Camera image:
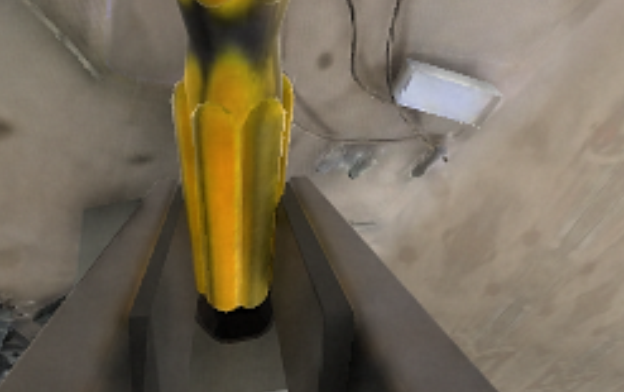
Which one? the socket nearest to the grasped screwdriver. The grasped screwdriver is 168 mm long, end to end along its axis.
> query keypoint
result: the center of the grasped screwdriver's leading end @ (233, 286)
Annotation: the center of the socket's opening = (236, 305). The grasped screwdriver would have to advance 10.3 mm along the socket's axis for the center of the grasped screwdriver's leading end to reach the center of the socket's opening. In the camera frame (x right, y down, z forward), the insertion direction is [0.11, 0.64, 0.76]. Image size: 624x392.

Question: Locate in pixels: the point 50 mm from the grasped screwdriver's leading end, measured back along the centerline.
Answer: (232, 75)
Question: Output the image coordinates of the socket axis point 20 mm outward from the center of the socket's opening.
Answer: (226, 253)
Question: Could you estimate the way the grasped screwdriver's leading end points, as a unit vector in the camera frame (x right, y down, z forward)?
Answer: [-0.01, 0.63, 0.77]
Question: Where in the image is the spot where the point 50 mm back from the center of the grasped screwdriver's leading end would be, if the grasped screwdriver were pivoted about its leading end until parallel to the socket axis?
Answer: (194, 76)
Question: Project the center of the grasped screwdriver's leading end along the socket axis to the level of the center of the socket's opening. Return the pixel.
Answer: (238, 311)
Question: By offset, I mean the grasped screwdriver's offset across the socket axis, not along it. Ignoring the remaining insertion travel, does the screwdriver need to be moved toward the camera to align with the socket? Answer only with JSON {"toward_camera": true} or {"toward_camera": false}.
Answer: {"toward_camera": false}
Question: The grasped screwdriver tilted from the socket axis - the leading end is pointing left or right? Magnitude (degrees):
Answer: Left, 6.4 deg
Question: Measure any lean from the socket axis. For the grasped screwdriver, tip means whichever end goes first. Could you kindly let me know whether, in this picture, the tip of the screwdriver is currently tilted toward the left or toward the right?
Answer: The tip is tilted toward the left.
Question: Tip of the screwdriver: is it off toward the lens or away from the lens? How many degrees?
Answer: Away from the lens, 1.5°
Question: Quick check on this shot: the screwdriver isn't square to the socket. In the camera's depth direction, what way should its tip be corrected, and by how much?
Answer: Toward the camera, 1.5°
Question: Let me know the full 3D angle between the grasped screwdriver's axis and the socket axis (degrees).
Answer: 6.5 deg
